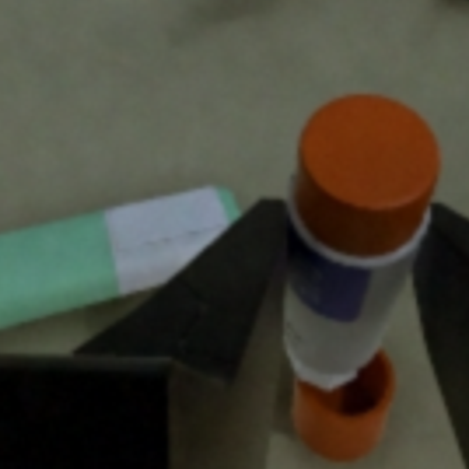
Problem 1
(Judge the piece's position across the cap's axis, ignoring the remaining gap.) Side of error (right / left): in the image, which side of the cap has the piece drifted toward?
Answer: Left

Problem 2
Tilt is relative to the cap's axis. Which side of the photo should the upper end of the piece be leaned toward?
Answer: The left.

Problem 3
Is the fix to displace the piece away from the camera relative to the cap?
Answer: No

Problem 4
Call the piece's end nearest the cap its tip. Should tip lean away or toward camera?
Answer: toward

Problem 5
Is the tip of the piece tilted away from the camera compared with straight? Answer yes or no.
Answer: yes
